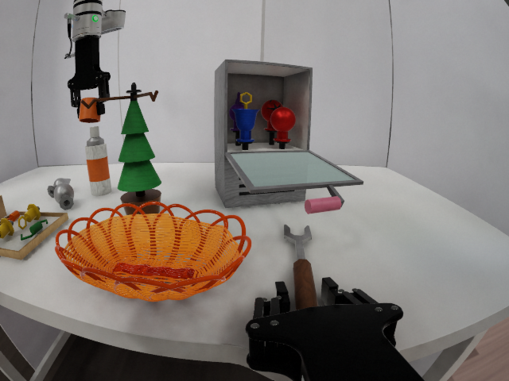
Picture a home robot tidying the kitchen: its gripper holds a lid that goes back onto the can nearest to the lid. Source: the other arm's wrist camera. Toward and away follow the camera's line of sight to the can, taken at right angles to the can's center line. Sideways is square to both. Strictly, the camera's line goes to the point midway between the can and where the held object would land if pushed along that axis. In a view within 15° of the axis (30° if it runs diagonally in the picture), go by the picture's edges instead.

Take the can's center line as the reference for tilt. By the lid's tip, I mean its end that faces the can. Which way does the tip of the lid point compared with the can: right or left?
Left

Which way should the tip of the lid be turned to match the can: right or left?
Right

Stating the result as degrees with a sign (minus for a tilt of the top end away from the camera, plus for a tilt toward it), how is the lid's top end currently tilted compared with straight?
-12°

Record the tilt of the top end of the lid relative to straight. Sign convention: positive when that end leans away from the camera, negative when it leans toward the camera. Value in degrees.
12°

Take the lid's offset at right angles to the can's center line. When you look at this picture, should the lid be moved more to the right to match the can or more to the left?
right

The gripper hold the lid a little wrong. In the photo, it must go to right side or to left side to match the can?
Right side

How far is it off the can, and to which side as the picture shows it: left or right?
9 mm to the left
